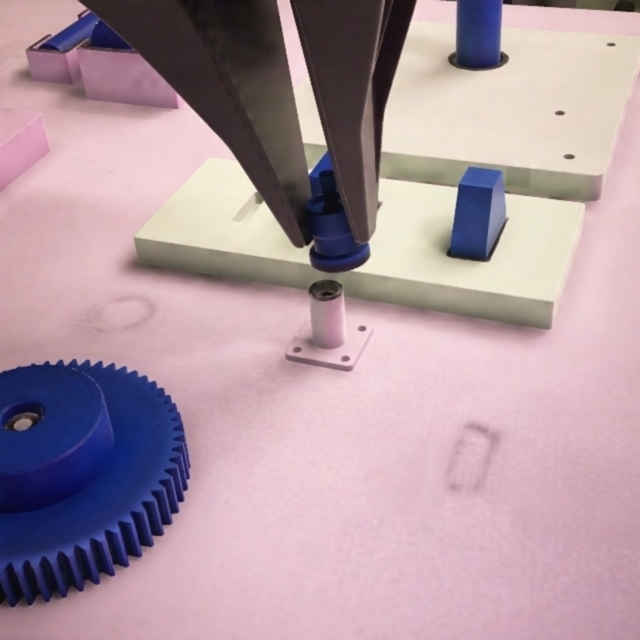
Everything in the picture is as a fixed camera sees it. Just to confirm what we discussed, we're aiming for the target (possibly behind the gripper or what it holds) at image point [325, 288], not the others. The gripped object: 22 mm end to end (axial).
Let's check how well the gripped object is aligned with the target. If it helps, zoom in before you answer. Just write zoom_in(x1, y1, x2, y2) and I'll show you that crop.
zoom_in(240, 130, 420, 310)
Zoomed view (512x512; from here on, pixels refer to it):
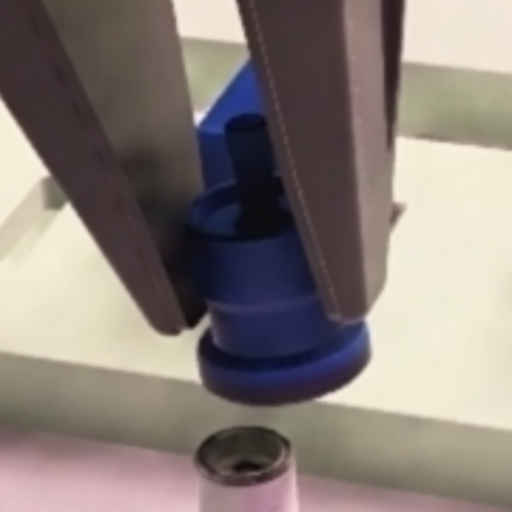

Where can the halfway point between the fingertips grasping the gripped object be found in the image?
[278, 314]

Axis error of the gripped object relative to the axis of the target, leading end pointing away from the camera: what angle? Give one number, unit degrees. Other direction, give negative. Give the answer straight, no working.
-8

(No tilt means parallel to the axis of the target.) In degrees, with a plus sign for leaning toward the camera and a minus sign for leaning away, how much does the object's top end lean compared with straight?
-8°

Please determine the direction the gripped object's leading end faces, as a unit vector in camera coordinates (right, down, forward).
[0.16, 0.86, 0.48]

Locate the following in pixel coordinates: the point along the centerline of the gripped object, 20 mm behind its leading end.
[249, 143]

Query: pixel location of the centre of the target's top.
[244, 451]

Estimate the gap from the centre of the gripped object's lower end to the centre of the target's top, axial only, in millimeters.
6 mm

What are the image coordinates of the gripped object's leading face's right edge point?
[372, 355]

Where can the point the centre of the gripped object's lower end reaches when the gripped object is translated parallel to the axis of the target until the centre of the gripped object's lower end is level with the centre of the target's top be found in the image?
[290, 433]

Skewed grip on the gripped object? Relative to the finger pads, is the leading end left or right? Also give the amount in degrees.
0 deg

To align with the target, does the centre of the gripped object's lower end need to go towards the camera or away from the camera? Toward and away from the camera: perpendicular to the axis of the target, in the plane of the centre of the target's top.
Towards

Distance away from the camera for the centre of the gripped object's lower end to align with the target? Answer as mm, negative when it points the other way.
-2

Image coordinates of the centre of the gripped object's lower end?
[286, 368]

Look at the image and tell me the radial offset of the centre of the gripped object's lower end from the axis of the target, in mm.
5 mm
